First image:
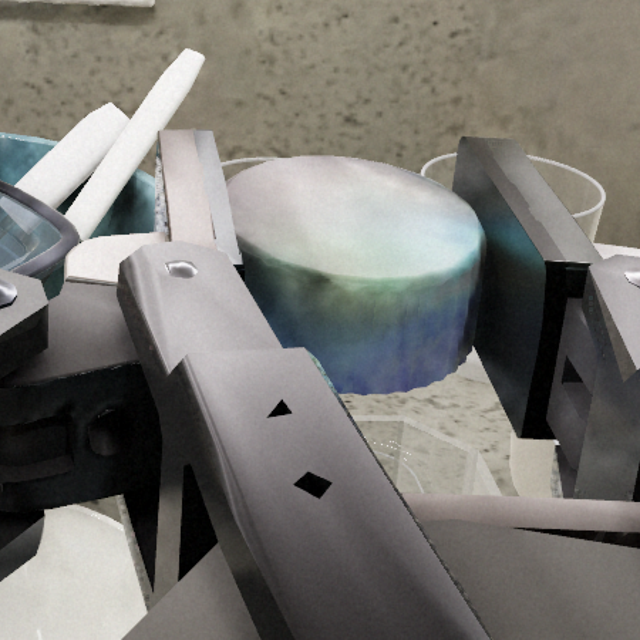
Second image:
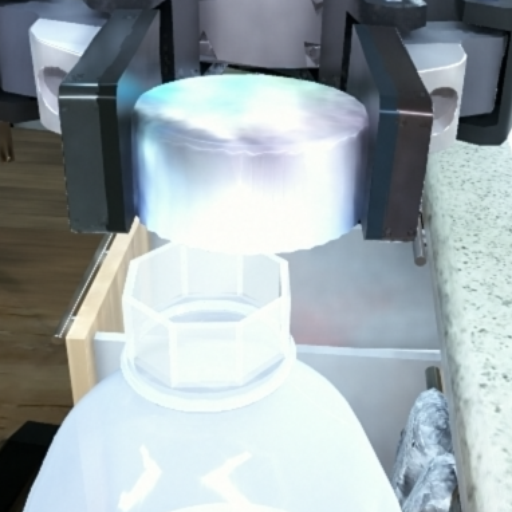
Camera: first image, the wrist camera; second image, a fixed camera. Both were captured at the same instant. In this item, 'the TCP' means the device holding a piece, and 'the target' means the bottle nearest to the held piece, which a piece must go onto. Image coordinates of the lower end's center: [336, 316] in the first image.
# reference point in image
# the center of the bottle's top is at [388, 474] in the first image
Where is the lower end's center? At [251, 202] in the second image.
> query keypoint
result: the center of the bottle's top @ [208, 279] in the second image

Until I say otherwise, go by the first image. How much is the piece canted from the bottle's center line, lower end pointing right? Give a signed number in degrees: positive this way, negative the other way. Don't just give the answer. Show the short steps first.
Lower end at [336, 316]
10 mm back along its center line: [345, 248]
If it were straight, that would be at [343, 245]
The difference has a component of 2.1 px right
At about 8.21 px/mm, that's 2.1 / 8.21 = 0.3 mm
Its upper end leans asin(0.3 / 10) = 2° that way, so its lower end points left
Final answer: -2

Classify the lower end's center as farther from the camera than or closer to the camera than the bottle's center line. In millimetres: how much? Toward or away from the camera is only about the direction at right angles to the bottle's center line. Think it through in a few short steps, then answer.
The first image: lower end at [336, 316], bottle at [388, 474]
The second image: lower end at [251, 202], bottle at [208, 279]
Let g be the gap along the axis, d the offset away from the first image's camera, and s the offset to the right in the first image
s ≈ -8.5 mm
In the first image it looks 18.0 mm out along the axis: 0.83 g + 0.56 d + 0.02 s = 18.0
In the second image it looks 11.2 mm out along the axis: 0.83 g - 0.53 d + 0.18 s = 11.2
Solving: g = 18.5 mm, d = 5.0 mm
Final answer: 5.0 mm farther

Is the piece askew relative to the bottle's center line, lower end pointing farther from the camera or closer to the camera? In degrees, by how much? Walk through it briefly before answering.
Lower end at [336, 316]
10 mm back along its center line: [345, 248]
If it were straight, that would be at [343, 245]
The difference has a component of 2.3 px closer to the camera
At about 3.42 px/mm, that's 2.3 / 3.42 = 0.7 mm
Its upper end leans asin(0.7 / 10) = 4° that way, so its lower end points farther from the camera
Final answer: 4 degrees farther
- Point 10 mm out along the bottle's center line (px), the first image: [396, 406]
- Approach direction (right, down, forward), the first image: [-0.02, 0.94, 0.33]
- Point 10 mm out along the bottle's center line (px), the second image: [208, 227]
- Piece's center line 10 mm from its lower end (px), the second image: [251, 139]
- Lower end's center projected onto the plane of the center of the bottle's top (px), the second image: [250, 304]
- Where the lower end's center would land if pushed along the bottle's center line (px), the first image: [324, 440]
